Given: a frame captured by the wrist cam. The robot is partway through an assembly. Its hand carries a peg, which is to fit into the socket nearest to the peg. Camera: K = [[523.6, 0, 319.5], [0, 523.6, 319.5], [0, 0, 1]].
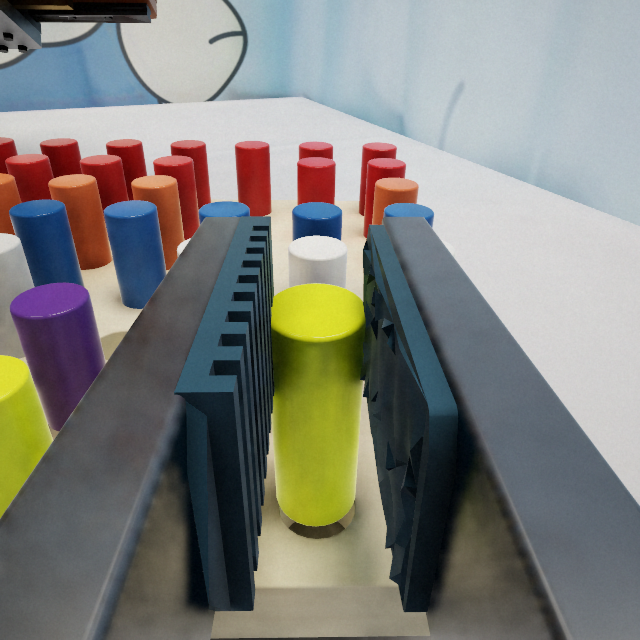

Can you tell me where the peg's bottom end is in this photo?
x=315, y=492

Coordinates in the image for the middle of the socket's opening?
x=317, y=504

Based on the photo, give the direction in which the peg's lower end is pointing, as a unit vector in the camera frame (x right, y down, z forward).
[-0.01, 0.82, 0.57]

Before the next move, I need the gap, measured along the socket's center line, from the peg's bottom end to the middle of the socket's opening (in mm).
3

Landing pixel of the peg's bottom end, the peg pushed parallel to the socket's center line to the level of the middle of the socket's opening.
x=315, y=502

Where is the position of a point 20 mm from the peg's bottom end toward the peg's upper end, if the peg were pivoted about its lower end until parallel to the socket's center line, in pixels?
x=317, y=408

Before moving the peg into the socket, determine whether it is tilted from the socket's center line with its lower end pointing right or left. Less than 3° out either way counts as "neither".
neither

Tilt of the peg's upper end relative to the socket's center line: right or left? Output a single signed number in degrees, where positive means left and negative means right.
1

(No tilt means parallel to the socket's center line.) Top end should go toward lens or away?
away

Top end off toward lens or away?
toward
